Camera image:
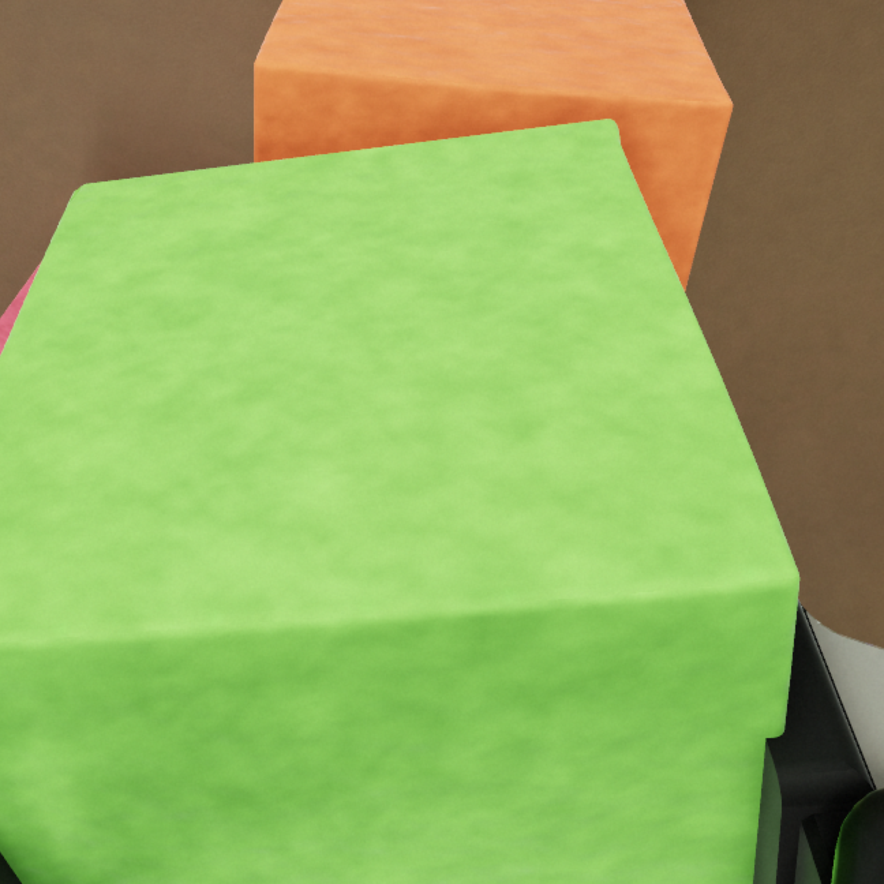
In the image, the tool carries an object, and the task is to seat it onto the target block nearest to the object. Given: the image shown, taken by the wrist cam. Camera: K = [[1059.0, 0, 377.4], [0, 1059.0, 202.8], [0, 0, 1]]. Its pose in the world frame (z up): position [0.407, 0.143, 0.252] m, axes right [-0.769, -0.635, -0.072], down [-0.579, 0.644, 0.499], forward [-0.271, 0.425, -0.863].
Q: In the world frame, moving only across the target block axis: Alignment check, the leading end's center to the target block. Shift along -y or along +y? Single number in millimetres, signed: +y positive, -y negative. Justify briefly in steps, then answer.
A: Move right ≈ 11.1 mm, along [-0.78, -0.62, 0.00]
Move farther from the camera ≈ -0.3 mm, along [-0.62, 0.78, 0.00]
y: 11.1 × -0.62 + -0.3 × 0.78 = -7.1 mm
Answer: -7.1
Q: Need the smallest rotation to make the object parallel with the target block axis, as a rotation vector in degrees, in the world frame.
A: [-1, 4, 0]
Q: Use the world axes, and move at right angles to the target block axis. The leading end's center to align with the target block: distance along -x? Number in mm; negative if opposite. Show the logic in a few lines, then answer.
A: Move right ≈ 11.1 mm, along [-0.78, -0.62, 0.00]
Move farther from the camera ≈ -0.3 mm, along [-0.62, 0.78, 0.00]
x: 11.1 × -0.78 + -0.3 × -0.62 = -8.5 mm
Answer: 8.5
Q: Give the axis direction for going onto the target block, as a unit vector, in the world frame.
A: [0.00, 0.00, -1.00]
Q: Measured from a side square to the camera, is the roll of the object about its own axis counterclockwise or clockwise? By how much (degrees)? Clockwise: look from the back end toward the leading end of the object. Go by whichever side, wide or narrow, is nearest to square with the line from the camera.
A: 8° counterclockwise
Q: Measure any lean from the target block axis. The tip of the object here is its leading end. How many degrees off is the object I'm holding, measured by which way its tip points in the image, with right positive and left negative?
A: -4°
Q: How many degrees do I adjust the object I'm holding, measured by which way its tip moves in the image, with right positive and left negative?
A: 4°
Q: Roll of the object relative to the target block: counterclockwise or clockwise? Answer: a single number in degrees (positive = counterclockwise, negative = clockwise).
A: 12
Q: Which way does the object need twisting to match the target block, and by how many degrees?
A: Clockwise, 12°
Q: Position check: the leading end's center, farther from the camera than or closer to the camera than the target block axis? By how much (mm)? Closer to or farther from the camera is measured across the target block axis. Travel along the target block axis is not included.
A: 0.3 mm farther
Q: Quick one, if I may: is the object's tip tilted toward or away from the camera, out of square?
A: Toward
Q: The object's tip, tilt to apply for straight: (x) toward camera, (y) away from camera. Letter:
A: y
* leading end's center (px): (380, 356)
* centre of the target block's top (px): (466, 283)
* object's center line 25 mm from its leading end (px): (379, 506)
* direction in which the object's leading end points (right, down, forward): [0.00, -0.53, 0.85]
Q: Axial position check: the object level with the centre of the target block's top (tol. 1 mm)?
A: no
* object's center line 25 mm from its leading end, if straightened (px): (364, 500)
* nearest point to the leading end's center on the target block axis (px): (466, 359)
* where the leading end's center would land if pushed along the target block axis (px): (388, 280)
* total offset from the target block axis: 11.1 mm
